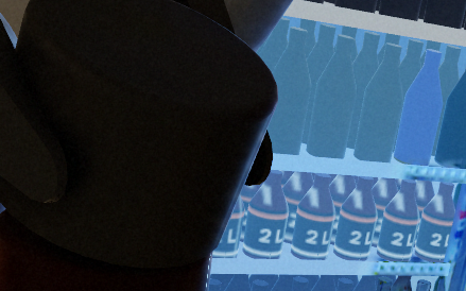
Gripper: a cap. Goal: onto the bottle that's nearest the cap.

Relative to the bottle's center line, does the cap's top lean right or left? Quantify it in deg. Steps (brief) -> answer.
Leading end at [112, 194]
20 mm back along its center line: [153, 71]
If it were straight, that would be at [126, 50]
The difference has a component of 28.9 px right
At about 8.43 px/mm, that's 28.9 / 8.43 = 3.4 mm
Its top leans asin(3.4 / 20) = 10° that way, so its leading end points left
So: 10° right

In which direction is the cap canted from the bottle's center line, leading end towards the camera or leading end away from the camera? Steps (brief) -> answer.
If it were straight, the cap would be seen about 71° from end-on
It's seen about 57° from end-on
Its top leans 71 - 57 = 14° towards the camera, so its leading end points away from the camera
So: Away

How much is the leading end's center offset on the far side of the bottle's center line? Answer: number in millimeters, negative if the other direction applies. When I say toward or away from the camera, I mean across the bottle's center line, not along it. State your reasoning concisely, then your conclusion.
Leading end at [112, 194], bottle at [109, 229]
Gap along the axis ≈ 4.8 mm
Pushed straight on, it lands at [109, 227]
Its miss has a component of 1.9 px away from the camera
Scale that way ≈ 2.54 px/mm
Offset = 1.9 / 2.54 = 0.7 mm
So: 0.7
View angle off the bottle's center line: 69°
